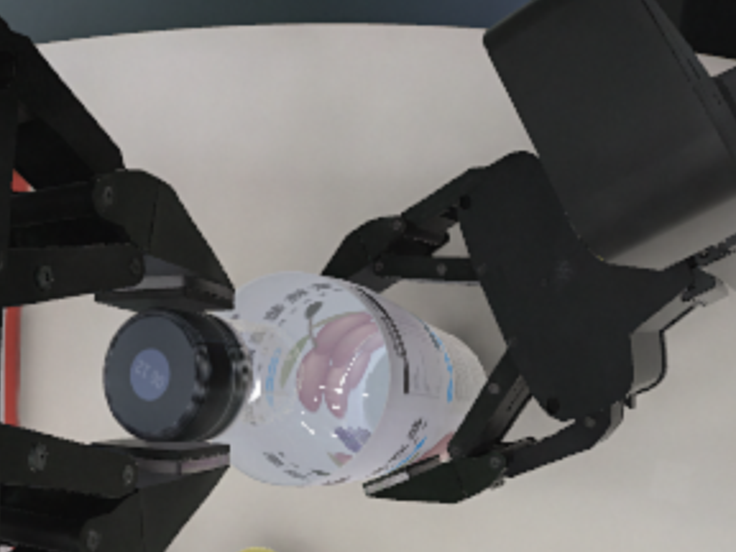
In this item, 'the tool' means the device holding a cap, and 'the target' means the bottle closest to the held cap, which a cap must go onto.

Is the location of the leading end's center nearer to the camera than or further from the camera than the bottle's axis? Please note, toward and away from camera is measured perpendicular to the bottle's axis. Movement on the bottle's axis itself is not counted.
Further
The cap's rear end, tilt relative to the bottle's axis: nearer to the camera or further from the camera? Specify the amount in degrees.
0 deg
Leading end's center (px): (198, 377)
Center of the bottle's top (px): (219, 367)
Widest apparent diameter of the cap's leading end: 129 px
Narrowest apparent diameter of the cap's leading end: 105 px
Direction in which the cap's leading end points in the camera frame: [0.16, 0.01, 0.99]
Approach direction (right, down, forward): [0.16, 0.03, 0.99]
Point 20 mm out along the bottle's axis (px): (173, 361)
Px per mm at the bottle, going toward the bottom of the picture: 4.1
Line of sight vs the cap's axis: 33 deg
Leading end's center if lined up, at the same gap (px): (214, 367)
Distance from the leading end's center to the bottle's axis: 5.3 mm
